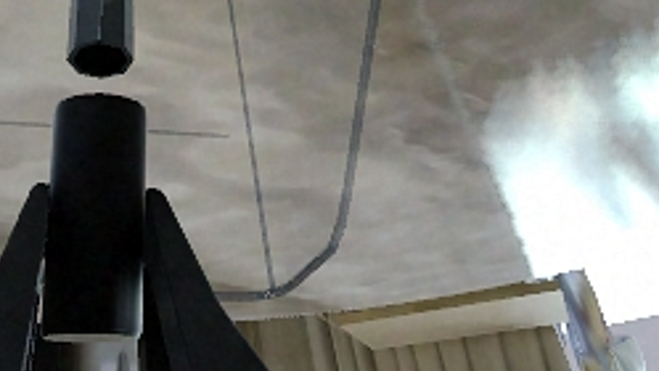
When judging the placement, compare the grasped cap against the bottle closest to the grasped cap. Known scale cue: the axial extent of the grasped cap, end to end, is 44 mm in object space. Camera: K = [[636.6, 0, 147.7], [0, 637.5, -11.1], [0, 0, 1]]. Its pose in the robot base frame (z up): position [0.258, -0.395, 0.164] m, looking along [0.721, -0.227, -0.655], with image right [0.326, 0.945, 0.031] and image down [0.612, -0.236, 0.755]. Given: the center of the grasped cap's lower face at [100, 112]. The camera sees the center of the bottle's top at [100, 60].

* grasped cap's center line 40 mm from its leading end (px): [91, 314]
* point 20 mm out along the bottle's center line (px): [98, 137]
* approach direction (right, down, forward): [-0.03, -0.76, 0.65]
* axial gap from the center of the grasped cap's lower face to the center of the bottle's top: 14 mm
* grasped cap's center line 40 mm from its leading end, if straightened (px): [96, 308]
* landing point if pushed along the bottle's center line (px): [101, 59]
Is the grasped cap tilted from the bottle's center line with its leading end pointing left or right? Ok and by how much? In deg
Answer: right, 1.3°
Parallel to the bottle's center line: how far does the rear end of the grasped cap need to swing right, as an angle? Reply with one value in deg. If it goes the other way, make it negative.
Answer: 1.3
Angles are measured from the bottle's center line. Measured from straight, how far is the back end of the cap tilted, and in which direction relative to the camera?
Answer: 7.5°, away from the camera
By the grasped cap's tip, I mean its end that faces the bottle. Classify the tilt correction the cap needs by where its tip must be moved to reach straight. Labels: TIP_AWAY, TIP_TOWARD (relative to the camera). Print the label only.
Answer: TIP_AWAY
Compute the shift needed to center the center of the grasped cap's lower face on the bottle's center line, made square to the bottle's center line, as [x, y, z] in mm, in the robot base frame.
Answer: [0.3, -0.4, 0.0]
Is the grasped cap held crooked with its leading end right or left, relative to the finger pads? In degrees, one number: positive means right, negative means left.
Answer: -0.2
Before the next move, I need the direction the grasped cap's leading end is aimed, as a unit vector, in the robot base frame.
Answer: [-0.11, 0.07, -0.99]
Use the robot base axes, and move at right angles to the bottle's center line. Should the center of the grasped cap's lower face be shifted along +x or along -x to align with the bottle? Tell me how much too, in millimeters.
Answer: 0 mm
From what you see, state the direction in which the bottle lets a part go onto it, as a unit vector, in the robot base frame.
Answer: [0.00, 0.00, -1.00]
